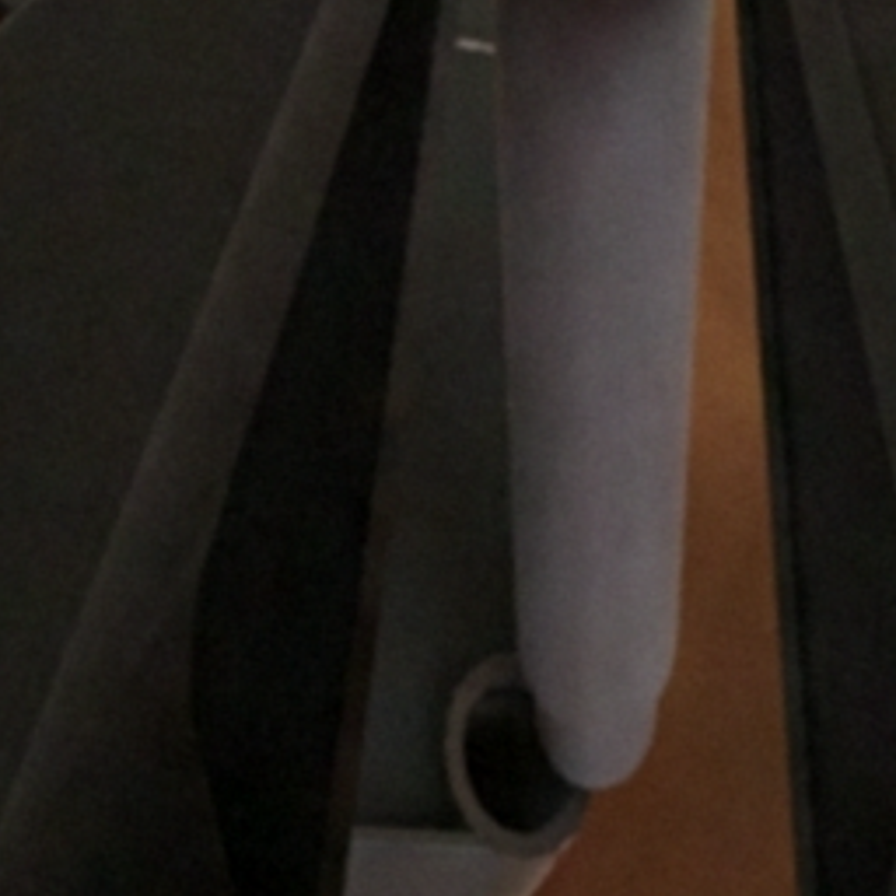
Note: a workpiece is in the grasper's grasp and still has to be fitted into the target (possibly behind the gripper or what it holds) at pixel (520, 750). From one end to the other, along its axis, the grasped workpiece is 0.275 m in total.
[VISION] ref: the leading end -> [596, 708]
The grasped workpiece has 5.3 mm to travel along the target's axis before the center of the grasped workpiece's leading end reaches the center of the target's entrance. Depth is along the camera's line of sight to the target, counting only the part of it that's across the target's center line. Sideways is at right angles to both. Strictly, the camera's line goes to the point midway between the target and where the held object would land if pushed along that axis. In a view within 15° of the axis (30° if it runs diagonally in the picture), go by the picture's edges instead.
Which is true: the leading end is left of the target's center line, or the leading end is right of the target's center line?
right
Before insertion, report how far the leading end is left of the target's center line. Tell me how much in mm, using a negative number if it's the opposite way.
-3
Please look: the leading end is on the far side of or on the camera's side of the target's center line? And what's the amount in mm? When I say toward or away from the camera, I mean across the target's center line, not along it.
6 mm to the far side
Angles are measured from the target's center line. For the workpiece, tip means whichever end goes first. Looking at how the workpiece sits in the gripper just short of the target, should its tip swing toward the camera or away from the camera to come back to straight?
Its tip should swing 18° toward the camera.
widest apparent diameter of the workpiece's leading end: 155 px
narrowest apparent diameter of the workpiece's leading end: 118 px
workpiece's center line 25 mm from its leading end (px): [597, 596]
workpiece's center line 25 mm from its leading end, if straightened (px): [690, 579]
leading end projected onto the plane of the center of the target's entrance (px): [577, 734]
